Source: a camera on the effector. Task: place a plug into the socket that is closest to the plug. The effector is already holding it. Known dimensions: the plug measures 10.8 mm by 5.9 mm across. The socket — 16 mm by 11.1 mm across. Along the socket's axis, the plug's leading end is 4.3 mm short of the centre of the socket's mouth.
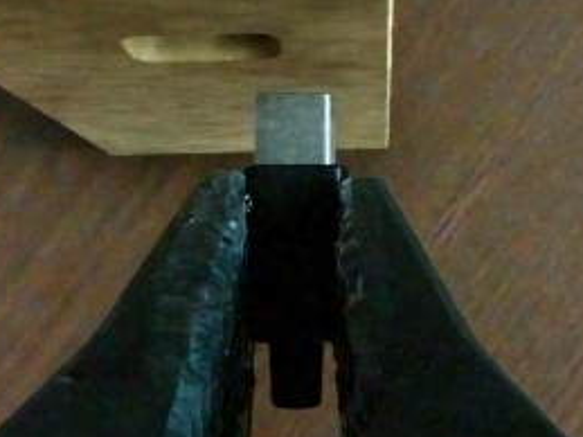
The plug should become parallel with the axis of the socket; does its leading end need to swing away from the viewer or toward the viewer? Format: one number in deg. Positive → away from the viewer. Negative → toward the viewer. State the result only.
+4

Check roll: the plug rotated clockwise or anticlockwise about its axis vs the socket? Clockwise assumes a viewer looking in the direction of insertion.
clockwise

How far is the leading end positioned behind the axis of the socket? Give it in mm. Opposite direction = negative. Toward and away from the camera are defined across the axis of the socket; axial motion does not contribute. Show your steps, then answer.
Leading end at (294, 93), socket at (203, 48)
Gap along the axis ≈ 4.3 mm
Pushed straight in, it lands at (294, 52)
Its miss has a component of 5.1 px away from the viewer
Scale that way ≈ 2.28 px/mm
Offset = 5.1 / 2.28 = 2.2 mm
Final answer: +2.2

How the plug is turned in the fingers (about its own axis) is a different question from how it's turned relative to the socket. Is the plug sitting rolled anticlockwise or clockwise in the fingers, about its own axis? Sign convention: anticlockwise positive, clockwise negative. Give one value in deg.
-4

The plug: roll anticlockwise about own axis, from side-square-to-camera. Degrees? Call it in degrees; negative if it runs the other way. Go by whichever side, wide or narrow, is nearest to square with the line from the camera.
-3
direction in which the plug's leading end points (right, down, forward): [-0.01, -0.99, 0.13]
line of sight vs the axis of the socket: 76°
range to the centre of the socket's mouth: 11.7 cm
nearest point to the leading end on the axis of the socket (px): (203, 89)
